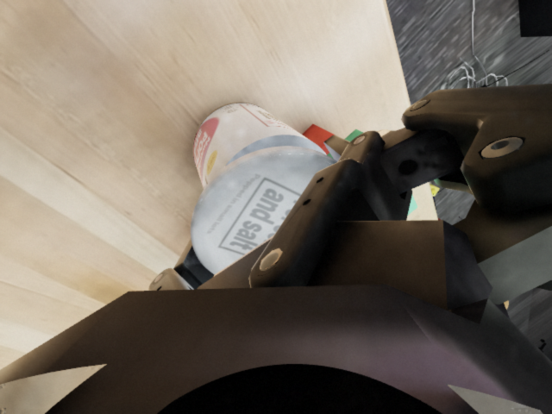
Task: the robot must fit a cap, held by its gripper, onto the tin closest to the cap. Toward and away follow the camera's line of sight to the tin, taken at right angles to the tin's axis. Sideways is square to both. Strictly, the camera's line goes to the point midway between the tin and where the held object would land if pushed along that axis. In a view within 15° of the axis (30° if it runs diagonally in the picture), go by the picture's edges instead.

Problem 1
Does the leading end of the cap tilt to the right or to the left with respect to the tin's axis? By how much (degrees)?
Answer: 11 deg right
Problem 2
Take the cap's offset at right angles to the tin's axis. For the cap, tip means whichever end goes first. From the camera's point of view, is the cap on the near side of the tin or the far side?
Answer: The near side.
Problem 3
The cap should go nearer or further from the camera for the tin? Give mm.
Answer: Further, 7.4 mm.
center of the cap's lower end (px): (279, 224)
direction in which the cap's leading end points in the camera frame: [-0.18, -0.55, 0.81]
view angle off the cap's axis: 39 deg
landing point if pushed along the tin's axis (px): (261, 197)
